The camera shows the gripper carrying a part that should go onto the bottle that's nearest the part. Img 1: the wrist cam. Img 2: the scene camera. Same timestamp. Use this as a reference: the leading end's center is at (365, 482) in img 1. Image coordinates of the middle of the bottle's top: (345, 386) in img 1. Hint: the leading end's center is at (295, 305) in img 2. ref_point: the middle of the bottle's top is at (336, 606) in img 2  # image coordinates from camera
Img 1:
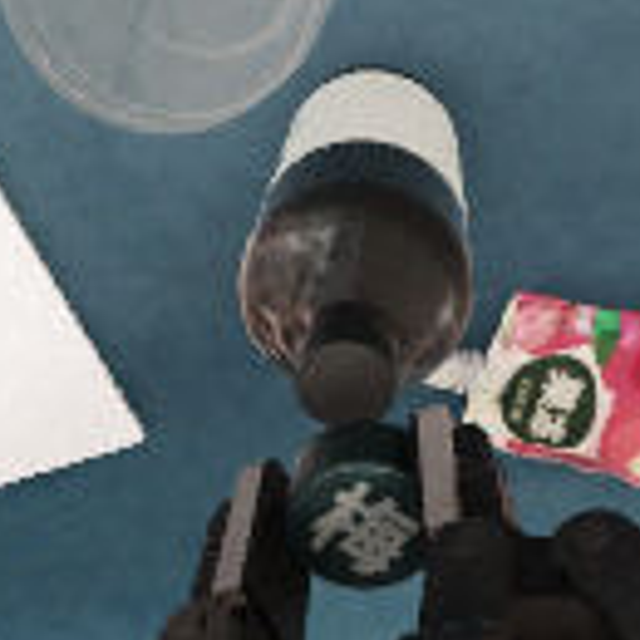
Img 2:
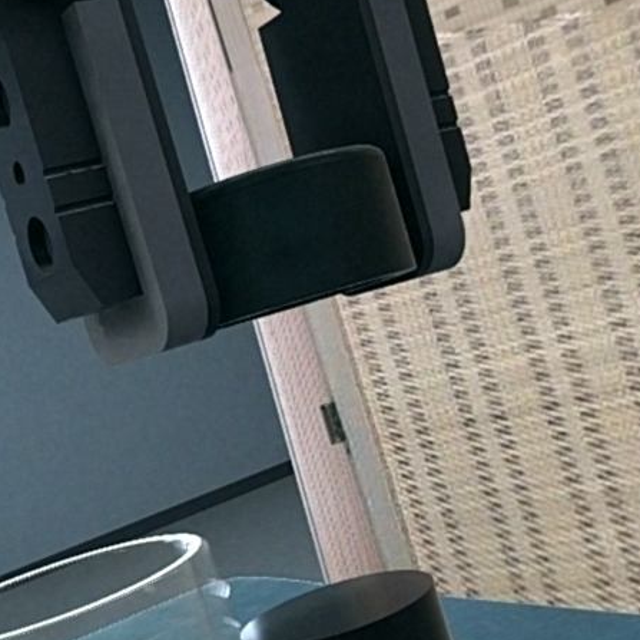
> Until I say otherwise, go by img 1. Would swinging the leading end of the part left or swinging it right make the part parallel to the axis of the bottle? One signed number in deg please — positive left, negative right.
-1
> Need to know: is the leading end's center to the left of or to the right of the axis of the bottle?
right
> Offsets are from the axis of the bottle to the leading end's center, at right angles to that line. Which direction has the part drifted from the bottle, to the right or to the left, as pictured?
It has drifted to the right.
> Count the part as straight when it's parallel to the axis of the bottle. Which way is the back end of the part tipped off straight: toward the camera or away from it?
The back end is tipped toward the camera.
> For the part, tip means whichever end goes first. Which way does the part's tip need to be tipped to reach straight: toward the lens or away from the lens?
Toward the lens, by 2°.
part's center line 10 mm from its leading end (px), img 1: (364, 513)
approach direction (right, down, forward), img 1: [0.05, -0.45, 0.89]
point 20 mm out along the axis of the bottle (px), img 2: (285, 447)
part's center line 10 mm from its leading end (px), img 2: (271, 224)
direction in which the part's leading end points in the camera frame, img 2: [0.29, 0.96, 0.01]
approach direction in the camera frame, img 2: [0.31, 0.95, 0.05]
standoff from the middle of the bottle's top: 36 mm
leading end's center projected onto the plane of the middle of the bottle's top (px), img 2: (385, 589)
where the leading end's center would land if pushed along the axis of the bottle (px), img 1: (372, 387)
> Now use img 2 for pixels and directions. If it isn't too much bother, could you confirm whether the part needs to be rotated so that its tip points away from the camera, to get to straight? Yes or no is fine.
Yes
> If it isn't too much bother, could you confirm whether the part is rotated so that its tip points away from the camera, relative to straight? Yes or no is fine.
No
